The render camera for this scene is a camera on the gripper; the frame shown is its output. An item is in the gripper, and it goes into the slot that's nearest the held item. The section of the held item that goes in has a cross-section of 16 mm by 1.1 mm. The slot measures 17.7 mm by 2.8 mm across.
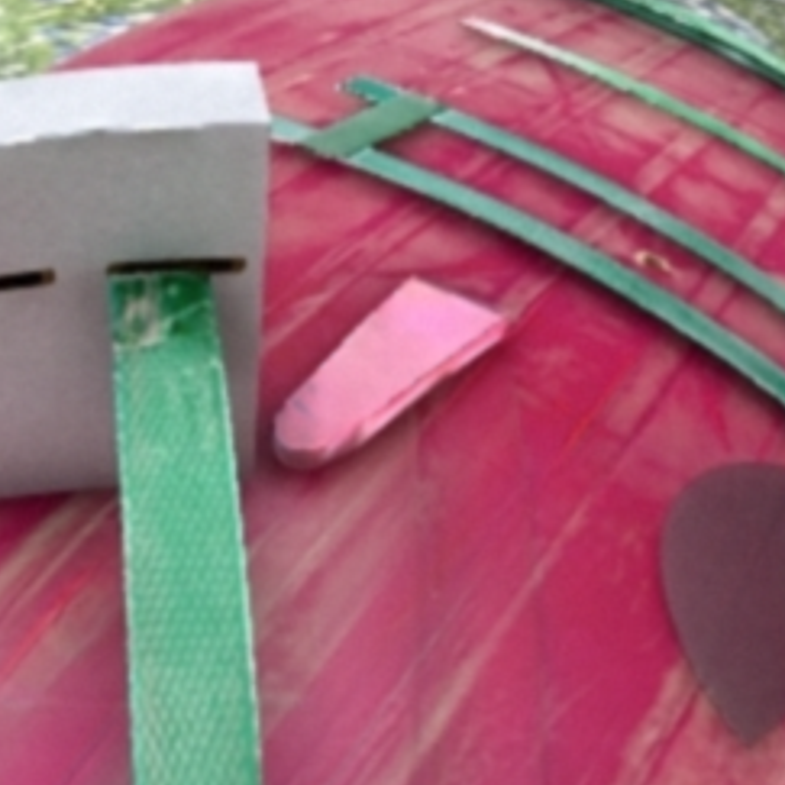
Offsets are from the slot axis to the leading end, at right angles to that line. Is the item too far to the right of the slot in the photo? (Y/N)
N

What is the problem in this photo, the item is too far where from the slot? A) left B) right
A

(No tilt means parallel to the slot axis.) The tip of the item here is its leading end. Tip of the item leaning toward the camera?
Yes

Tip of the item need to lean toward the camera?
No
